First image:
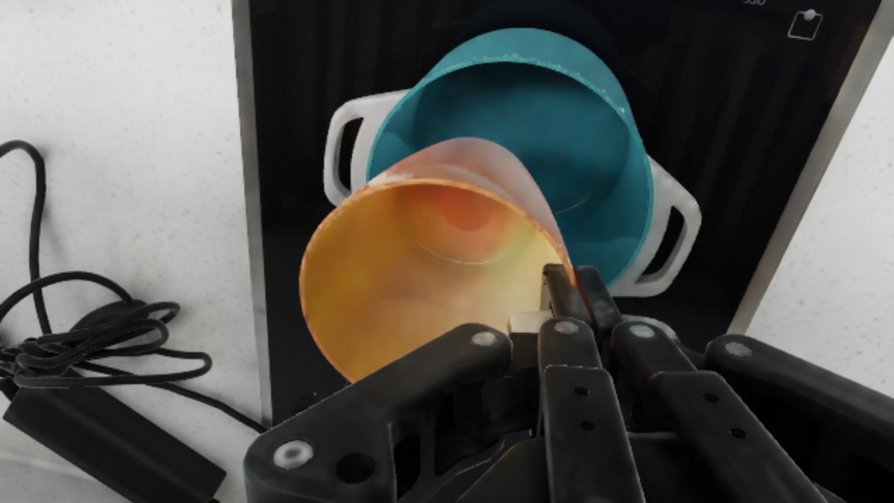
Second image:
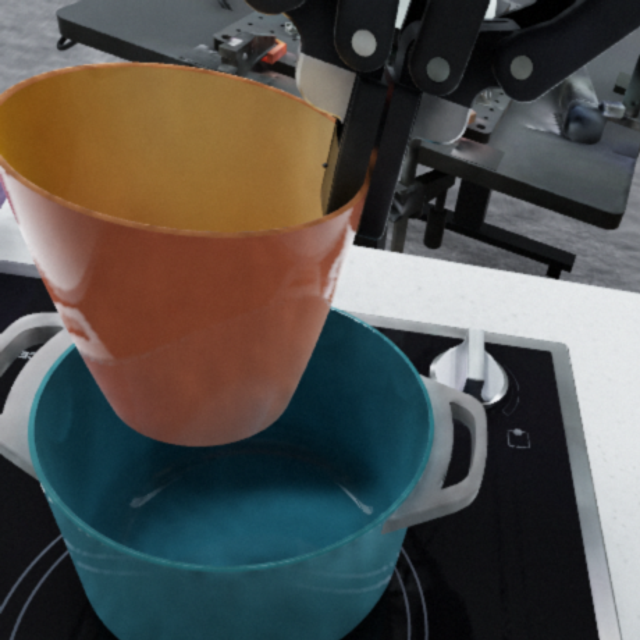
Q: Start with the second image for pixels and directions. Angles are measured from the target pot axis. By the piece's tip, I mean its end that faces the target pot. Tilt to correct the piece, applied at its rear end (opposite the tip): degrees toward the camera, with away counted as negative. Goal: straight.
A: 2°
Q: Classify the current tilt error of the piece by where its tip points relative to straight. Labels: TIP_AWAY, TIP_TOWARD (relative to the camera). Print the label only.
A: TIP_TOWARD
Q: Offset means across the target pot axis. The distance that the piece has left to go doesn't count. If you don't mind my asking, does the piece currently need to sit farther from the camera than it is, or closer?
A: closer
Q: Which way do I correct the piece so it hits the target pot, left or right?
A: right
